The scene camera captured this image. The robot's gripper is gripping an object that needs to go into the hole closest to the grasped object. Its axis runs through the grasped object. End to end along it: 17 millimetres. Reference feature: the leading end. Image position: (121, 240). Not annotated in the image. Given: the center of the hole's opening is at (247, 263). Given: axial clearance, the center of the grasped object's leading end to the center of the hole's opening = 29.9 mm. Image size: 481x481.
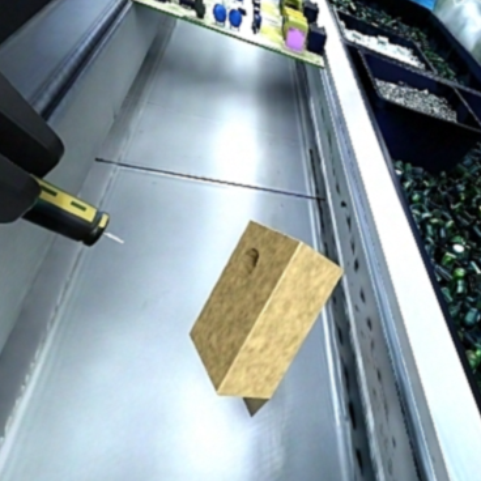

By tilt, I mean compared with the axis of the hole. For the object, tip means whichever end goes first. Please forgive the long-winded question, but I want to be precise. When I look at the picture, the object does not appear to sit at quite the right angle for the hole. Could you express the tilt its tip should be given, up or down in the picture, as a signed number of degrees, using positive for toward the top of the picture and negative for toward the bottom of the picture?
+4.2°
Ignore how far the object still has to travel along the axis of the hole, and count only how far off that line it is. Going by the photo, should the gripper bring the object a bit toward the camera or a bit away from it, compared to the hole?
A bit toward the camera, 2.8 mm.
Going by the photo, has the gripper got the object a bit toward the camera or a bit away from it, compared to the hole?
A bit away from the camera, 2.8 mm.
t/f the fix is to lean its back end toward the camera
false
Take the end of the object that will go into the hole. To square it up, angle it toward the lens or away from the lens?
Toward the lens
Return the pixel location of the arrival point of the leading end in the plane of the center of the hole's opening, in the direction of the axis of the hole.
(232, 285)
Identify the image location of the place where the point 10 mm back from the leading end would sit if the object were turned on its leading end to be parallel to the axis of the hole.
(65, 218)
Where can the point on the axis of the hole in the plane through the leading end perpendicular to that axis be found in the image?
(138, 209)
